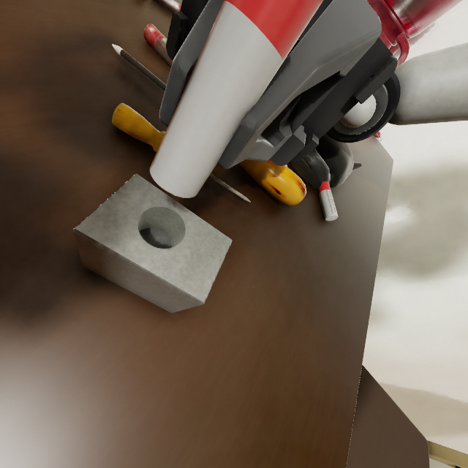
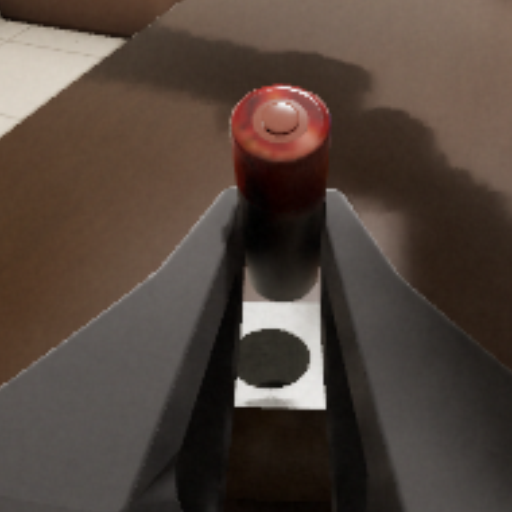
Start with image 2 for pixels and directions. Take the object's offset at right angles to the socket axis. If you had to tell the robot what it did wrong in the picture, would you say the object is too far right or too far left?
I'd say it's too far right.
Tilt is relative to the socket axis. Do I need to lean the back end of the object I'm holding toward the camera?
No.
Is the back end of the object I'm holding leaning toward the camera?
Yes.
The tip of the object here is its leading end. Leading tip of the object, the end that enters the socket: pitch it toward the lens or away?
Toward the lens
